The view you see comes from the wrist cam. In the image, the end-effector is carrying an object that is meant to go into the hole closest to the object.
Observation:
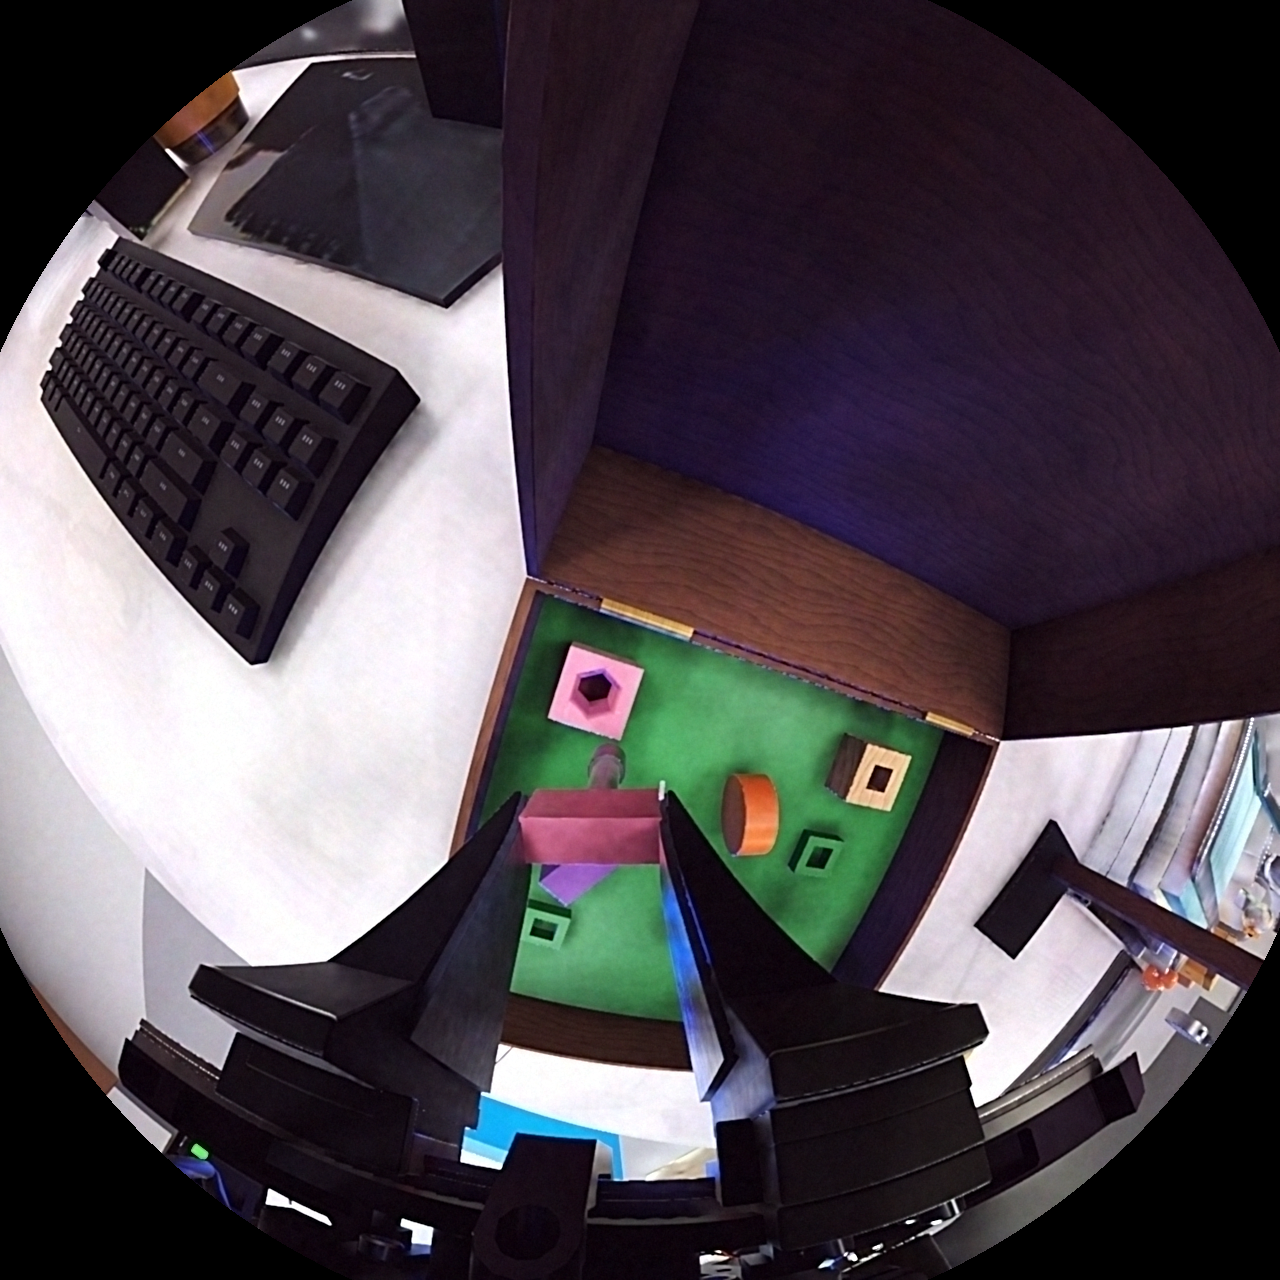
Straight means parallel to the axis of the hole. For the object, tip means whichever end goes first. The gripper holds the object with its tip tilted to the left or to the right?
The tip is tilted to the right.
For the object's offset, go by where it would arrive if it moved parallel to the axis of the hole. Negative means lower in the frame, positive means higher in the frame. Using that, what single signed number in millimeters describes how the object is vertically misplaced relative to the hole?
-20.7 mm
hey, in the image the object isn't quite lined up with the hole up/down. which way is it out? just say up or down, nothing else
down
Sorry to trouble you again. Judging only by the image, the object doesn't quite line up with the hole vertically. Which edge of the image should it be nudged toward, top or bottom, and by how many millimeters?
Top, 20.7 mm
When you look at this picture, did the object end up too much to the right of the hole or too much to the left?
right
